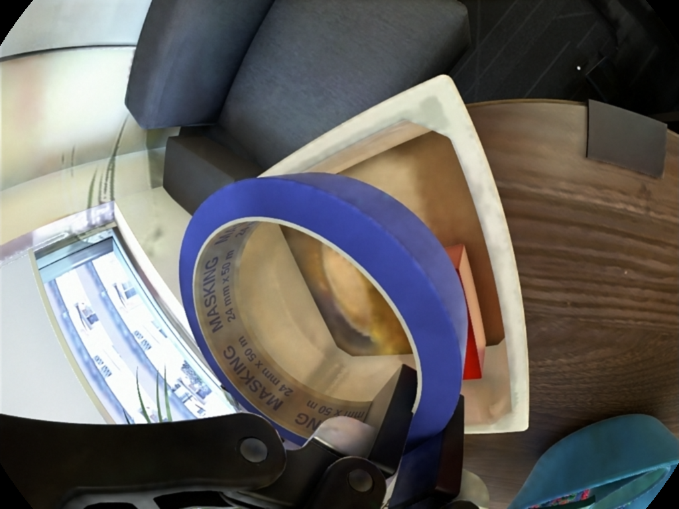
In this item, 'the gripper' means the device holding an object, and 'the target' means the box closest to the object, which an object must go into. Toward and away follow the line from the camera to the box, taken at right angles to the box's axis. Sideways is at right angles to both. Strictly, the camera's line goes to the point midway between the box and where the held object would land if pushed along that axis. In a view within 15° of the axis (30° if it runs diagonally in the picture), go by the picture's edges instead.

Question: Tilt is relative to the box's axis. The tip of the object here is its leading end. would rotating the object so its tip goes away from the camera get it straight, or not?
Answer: no
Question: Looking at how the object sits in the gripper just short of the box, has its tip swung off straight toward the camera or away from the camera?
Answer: Its tip has swung 6° away from the camera.
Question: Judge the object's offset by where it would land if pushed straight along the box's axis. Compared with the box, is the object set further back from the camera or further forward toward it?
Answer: Further forward
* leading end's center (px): [320, 319]
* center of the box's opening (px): [339, 329]
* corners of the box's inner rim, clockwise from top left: [201, 234], [435, 103], [514, 424], [300, 409]
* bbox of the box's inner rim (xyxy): [201, 103, 514, 424]
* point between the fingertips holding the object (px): [417, 398]
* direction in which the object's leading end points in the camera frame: [0.44, -0.30, 0.85]
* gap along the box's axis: 9.1 mm
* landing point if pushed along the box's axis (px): [333, 305]
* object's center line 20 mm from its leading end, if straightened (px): [285, 354]
